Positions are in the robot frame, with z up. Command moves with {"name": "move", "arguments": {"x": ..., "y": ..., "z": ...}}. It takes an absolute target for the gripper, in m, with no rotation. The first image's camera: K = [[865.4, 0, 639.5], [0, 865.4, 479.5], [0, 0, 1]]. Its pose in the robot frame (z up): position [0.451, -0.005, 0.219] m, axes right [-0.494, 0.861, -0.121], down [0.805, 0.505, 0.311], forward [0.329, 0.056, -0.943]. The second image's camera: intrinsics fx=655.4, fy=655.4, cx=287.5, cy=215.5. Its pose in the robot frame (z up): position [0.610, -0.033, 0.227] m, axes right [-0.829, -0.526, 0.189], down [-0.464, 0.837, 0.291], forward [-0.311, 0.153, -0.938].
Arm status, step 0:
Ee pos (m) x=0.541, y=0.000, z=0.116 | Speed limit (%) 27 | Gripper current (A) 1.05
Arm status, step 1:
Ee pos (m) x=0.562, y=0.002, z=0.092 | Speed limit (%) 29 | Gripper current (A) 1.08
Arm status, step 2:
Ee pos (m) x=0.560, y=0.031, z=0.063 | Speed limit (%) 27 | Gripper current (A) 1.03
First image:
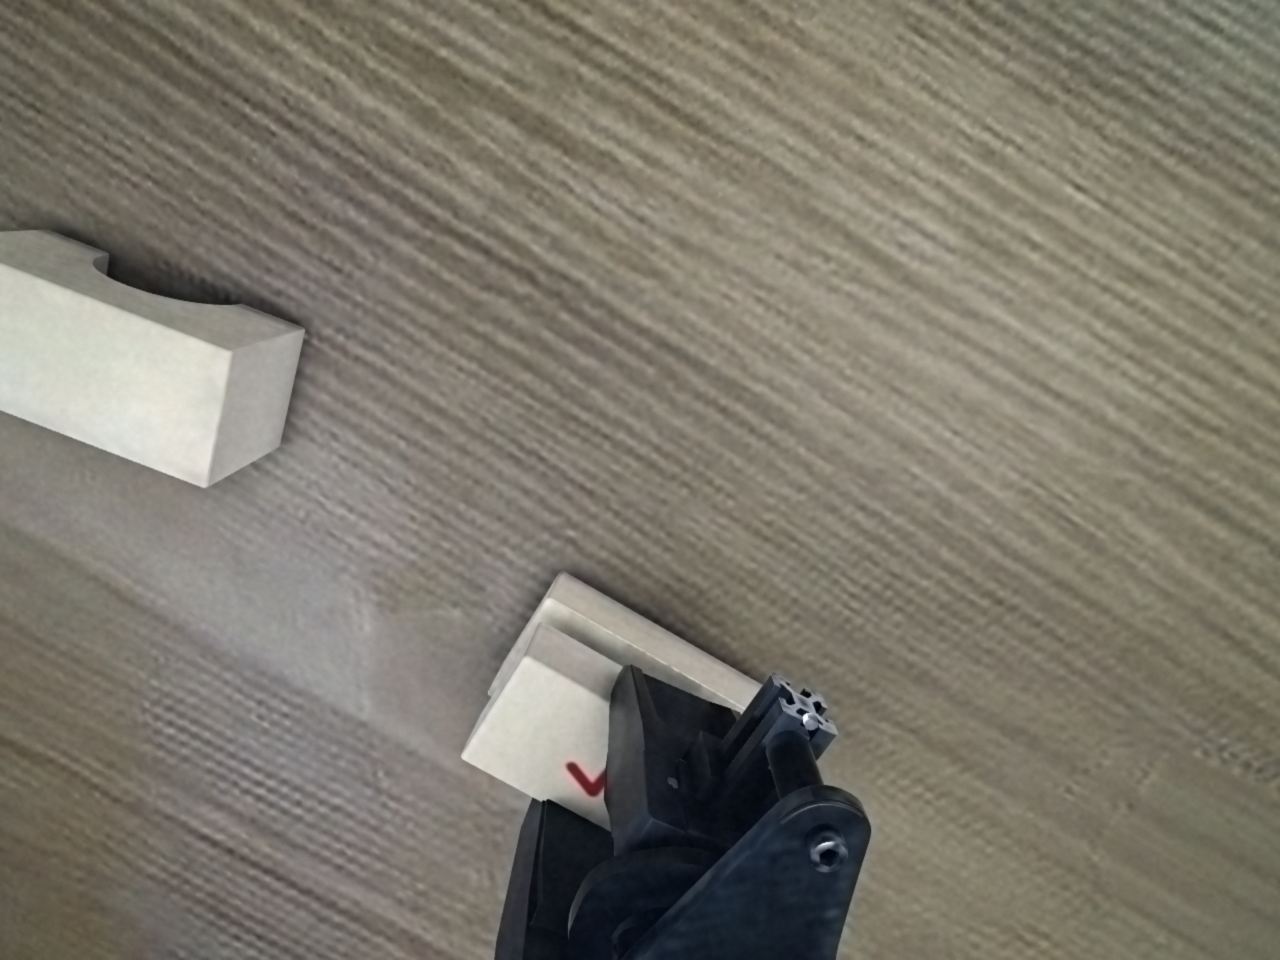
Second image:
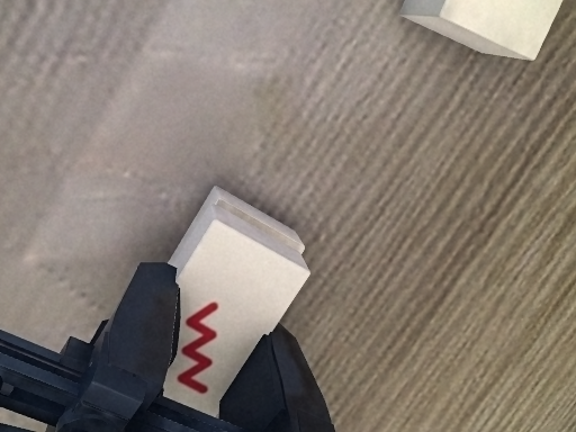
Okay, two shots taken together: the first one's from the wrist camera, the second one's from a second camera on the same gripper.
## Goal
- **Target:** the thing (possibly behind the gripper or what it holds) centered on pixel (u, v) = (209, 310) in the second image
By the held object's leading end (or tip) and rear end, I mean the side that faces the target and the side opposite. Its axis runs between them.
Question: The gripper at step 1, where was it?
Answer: x=0.562, y=0.002, z=0.092
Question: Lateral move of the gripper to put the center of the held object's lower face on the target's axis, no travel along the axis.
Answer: {"name": "move", "arguments": {"x": 0.557, "y": 0.030, "z": 0.063}}
